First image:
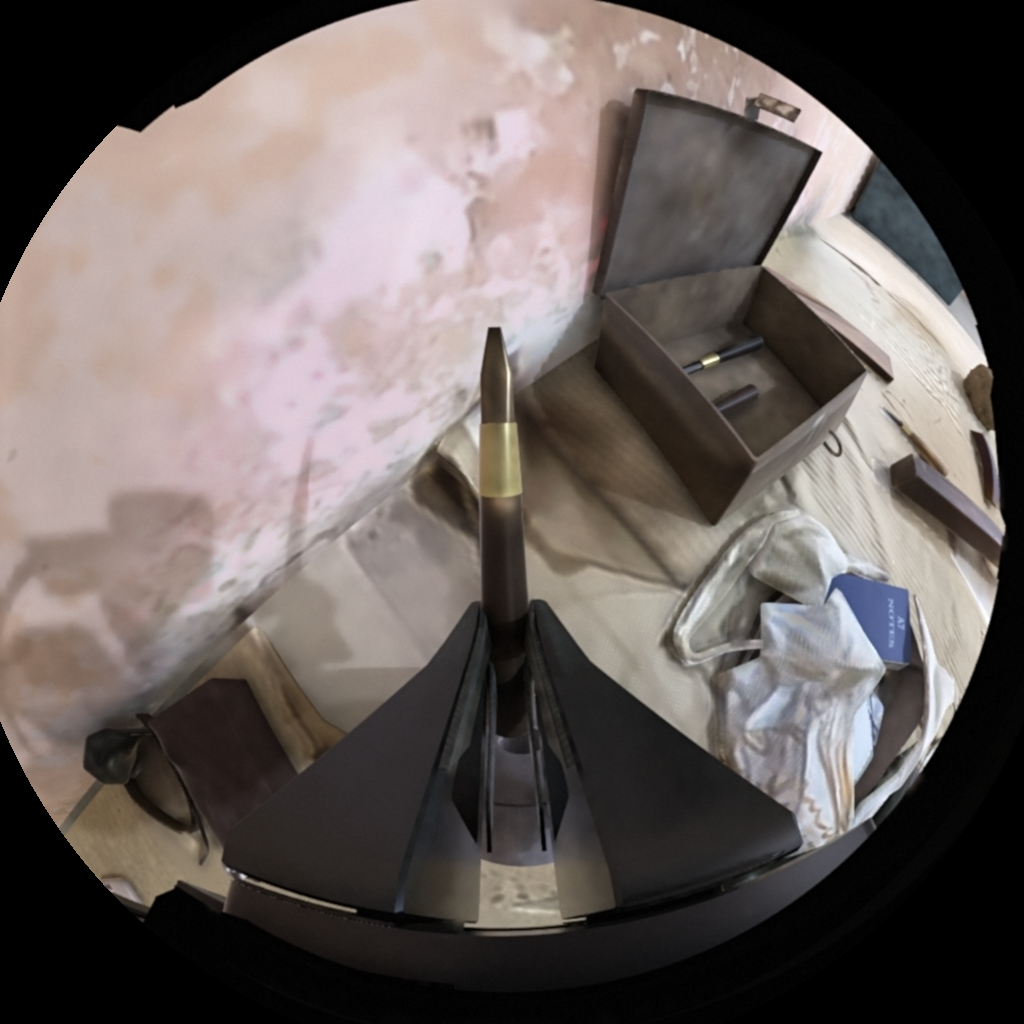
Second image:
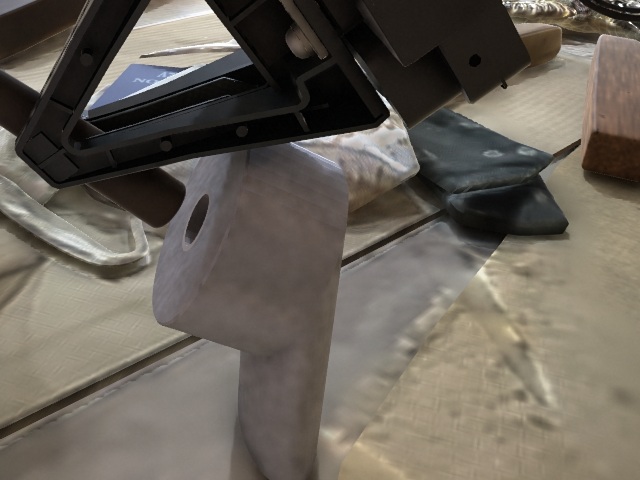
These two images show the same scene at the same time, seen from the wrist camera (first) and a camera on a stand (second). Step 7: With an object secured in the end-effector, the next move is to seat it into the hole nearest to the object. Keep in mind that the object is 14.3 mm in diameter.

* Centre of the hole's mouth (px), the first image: (522, 740)
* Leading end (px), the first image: (510, 724)
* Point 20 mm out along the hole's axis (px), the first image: (520, 687)
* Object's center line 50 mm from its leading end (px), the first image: (503, 578)
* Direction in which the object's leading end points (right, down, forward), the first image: [0.03, 0.96, 0.26]
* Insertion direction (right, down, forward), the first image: [0.03, 1.00, 0.05]
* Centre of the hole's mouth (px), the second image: (196, 219)
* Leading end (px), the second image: (172, 208)
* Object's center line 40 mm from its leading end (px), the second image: (36, 120)
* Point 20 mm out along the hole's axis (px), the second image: (127, 192)
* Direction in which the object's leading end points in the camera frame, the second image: [0.72, 0.51, 0.48]
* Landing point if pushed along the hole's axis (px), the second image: (201, 219)
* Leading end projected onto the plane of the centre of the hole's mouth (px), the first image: (511, 744)

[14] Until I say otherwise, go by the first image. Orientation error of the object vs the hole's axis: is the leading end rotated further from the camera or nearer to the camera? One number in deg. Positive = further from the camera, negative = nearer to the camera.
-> +12

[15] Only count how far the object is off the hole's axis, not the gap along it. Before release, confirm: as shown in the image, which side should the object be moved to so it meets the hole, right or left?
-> Right

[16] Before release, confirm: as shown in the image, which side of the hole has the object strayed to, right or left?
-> Left

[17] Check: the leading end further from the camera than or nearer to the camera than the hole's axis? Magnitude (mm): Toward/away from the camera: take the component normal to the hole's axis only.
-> Nearer, 2.3 mm

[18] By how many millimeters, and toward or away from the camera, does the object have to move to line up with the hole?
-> 2.3 mm away from the camera.

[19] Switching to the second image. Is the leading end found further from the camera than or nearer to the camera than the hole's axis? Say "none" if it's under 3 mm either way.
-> Nearer

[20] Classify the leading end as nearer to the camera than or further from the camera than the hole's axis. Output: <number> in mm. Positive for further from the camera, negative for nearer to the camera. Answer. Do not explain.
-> -4.1
